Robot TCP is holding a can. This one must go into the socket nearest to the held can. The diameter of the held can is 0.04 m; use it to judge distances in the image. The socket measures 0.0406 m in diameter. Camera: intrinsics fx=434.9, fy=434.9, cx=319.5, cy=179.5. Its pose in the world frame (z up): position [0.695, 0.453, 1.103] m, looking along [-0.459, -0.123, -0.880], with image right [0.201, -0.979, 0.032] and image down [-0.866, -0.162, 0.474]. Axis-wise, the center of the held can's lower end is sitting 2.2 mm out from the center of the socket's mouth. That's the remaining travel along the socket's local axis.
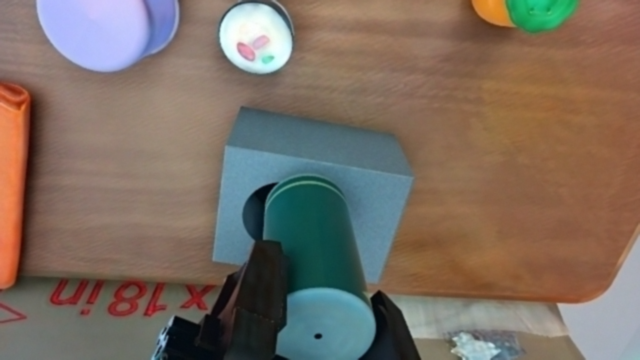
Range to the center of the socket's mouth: 21.8 cm
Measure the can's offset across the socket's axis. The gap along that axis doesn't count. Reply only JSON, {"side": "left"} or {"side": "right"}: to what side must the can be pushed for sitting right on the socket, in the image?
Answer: {"side": "left"}
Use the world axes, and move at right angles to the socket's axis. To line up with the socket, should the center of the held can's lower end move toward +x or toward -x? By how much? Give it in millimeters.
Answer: -x, 9 mm
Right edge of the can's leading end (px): (347, 209)
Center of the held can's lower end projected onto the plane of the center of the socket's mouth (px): (306, 206)
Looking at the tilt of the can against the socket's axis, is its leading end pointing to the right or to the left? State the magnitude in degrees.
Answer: Left, 2°
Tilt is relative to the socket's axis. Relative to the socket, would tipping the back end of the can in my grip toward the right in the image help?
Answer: No
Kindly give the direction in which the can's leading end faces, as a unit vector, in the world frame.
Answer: [0.01, 0.05, -1.00]
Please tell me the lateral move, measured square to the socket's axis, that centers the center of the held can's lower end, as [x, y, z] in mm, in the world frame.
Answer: [-8.8, 10.1, 0.0]
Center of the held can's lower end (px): (306, 208)
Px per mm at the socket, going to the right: 2.0
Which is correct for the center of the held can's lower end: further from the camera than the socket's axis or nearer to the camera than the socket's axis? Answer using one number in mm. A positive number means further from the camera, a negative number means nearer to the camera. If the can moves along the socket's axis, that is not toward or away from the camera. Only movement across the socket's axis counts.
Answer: -7
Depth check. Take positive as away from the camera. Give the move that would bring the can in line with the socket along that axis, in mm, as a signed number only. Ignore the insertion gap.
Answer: +7
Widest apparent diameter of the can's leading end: 82 px
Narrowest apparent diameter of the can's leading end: 68 px
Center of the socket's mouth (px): (283, 217)
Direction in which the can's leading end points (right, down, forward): [-0.07, -0.49, 0.87]
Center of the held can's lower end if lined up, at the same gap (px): (283, 220)
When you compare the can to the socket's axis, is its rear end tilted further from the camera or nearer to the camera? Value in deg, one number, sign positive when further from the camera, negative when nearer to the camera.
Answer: 1
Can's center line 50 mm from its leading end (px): (312, 279)
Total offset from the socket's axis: 13 mm
